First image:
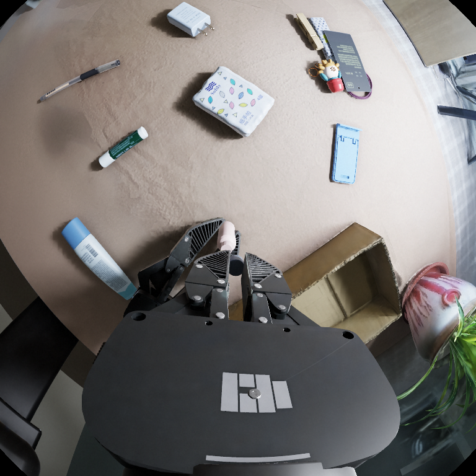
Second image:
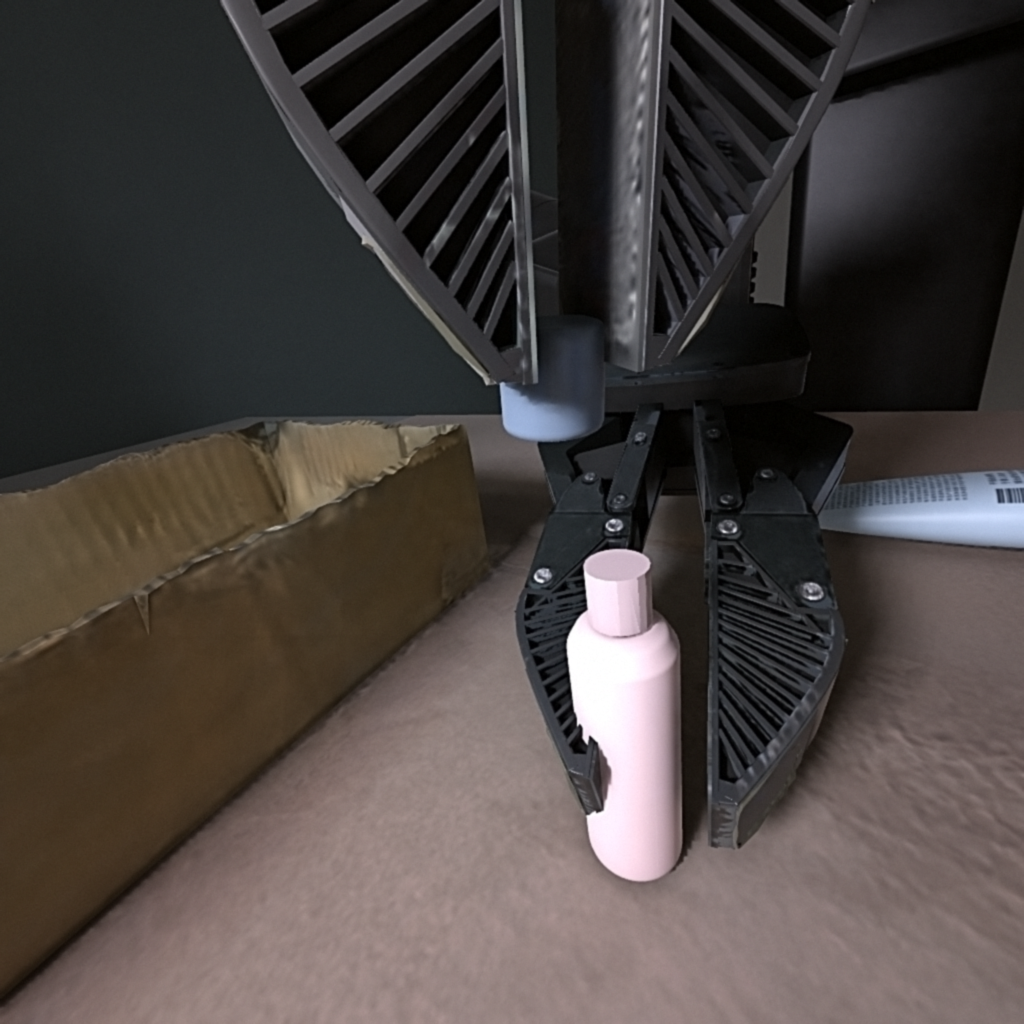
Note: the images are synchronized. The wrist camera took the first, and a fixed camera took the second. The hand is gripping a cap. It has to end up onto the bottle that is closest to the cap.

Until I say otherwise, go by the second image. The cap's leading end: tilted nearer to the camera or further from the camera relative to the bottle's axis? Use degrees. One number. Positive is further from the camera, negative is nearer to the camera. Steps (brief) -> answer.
Leading end at (553, 426)
10 mm back along its center line: (551, 358)
If it were straight, that would be at (546, 358)
The difference has a component of 0.8 px nearer to the camera
At about 0.76 px/mm, that's 0.8 / 0.76 = 1.1 mm
Its rear end leans asin(1.1 / 10) = 6° that way, so its leading end points further from the camera
Final answer: 6

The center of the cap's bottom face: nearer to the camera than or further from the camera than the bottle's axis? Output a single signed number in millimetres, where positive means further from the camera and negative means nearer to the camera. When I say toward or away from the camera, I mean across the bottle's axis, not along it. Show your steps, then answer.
The second image: leading end at (553, 426), bottle at (616, 564)
The first image: leading end at (235, 262), bottle at (226, 249)
Let g be the gap along the axis, d the offset away from the second image's camera, and s the offset to the right in the second image
s ≈ -8.3 mm
In the second image it looks 21.3 mm out along the axis: 0.87 g + 0.49 d + 0.03 s = 21.3
In the first image it looks 11.4 mm out along the axis: 0.39 g + 0.82 d - 0.41 s = 11.4
Solving: g = 26.3 mm, d = -2.8 mm
Final answer: -2.8

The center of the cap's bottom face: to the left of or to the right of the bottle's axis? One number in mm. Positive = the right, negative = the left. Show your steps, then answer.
Leading end at (553, 426), bottle at (616, 564)
Gap along the axis ≈ 26.2 mm
Pushed straight on, it lands at (569, 575)
Its miss has a component of 48.2 px to the left
Scale that way ≈ 5.81 px/mm
Offset = 48.2 / 5.81 = 8.3 mm
Final answer: -8.3

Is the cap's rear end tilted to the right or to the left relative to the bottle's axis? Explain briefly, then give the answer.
Leading end at (553, 426)
10 mm back along its center line: (551, 358)
If it were straight, that would be at (546, 358)
The difference has a component of 5.2 px to the right
At about 6.98 px/mm, that's 5.2 / 6.98 = 0.7 mm
Its rear end leans asin(0.7 / 10) = 4° that way, so its leading end points to the left
Final answer: right
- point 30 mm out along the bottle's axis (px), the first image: (226, 263)
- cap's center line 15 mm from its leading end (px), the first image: (235, 268)
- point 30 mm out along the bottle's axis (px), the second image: (605, 391)
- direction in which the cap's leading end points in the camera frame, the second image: [0.07, 0.87, 0.48]
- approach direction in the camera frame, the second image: [0.14, 0.92, 0.37]
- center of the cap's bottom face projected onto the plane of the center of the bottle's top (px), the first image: (234, 251)
